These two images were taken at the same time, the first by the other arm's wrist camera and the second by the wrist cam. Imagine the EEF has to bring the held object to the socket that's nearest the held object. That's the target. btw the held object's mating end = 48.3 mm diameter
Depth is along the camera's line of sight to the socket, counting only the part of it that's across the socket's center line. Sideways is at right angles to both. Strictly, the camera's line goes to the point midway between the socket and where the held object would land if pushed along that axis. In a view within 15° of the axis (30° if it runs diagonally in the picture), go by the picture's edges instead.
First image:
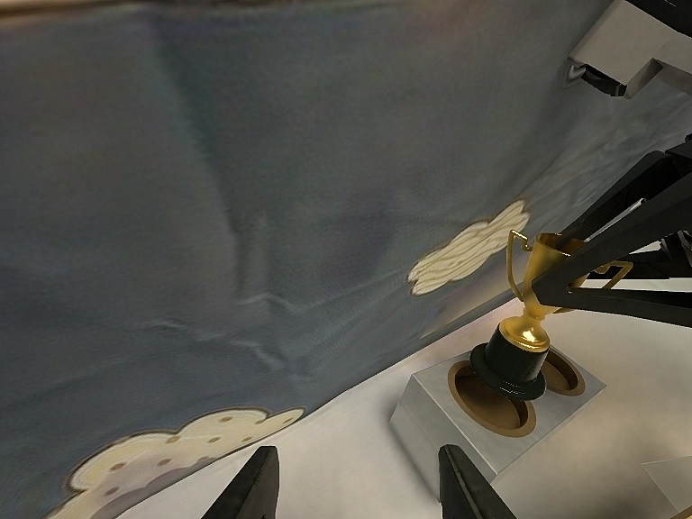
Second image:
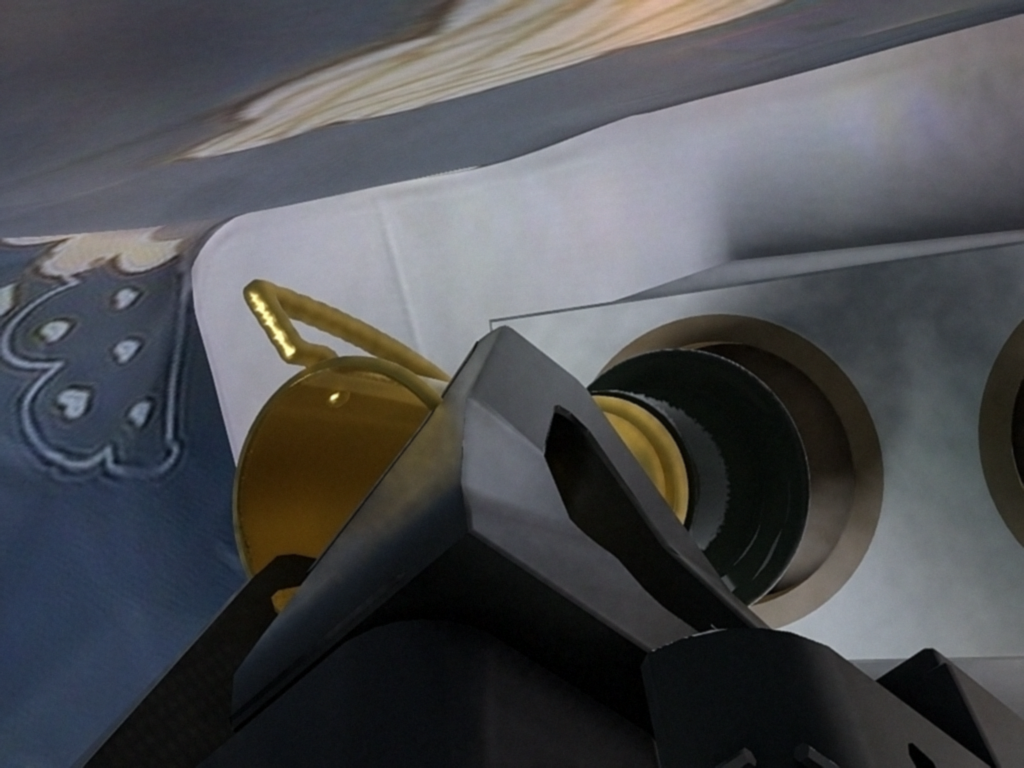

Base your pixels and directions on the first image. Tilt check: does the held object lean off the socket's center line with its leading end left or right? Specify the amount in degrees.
right, 5°
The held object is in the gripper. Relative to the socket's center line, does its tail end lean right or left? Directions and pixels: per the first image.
left
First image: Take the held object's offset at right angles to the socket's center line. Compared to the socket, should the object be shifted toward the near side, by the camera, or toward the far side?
Toward the far side, 1.2 mm.
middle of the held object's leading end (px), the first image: (506, 370)
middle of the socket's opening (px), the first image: (490, 394)
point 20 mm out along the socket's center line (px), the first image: (502, 375)
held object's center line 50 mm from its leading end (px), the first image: (534, 311)
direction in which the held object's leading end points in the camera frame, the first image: [-0.10, 0.87, 0.48]
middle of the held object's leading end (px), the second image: (673, 486)
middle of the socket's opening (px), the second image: (716, 474)
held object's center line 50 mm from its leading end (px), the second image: (542, 493)
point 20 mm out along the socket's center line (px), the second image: (690, 482)
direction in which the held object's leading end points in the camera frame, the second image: [0.48, 0.05, 0.87]
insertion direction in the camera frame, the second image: [0.40, 0.00, 0.92]
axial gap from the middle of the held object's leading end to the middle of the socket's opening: 26.5 mm
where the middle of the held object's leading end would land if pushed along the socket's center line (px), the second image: (710, 475)
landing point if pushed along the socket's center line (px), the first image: (489, 395)
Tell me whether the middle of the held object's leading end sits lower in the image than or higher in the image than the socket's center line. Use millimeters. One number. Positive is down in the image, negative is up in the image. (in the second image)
0.2
